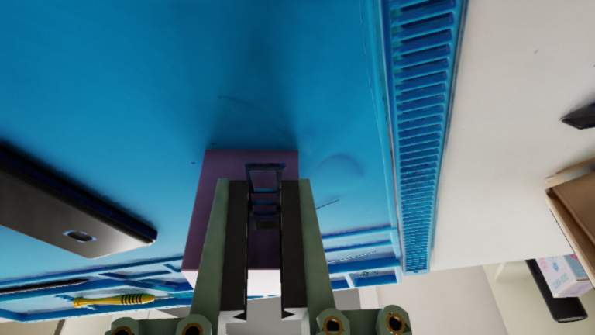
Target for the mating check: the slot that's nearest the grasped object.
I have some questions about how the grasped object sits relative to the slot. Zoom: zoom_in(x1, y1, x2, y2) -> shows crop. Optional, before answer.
zoom_in(220, 140, 330, 250)
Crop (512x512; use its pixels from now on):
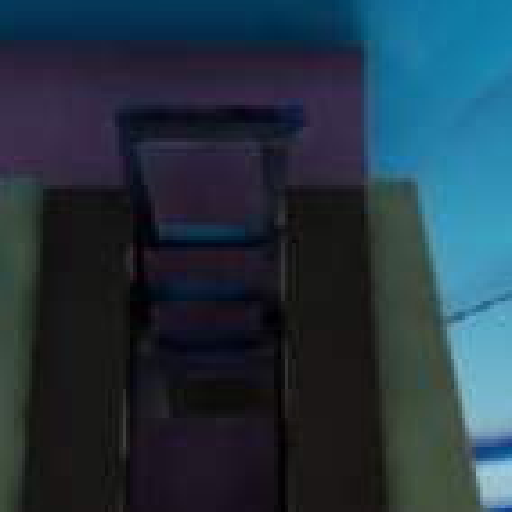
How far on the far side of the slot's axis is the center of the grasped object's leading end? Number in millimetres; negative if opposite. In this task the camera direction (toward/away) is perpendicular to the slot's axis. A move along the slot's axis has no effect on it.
+5.1
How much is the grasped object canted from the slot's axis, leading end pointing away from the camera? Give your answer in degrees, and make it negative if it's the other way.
-1
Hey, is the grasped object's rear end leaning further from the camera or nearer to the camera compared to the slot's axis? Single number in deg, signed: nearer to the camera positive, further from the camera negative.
-1
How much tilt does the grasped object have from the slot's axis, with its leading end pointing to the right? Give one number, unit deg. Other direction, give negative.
-1
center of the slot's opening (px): (246, 396)
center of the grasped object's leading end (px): (208, 345)
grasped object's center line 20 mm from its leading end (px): (202, 234)
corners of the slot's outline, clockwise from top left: (163, 377), (330, 377), (331, 416), (160, 417)
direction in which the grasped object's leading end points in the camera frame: [-0.05, 0.62, 0.78]
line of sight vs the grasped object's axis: 30°
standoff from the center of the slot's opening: 2.1 mm
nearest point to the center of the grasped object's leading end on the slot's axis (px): (246, 386)
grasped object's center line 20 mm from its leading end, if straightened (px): (199, 237)
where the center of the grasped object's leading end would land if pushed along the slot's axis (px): (209, 355)
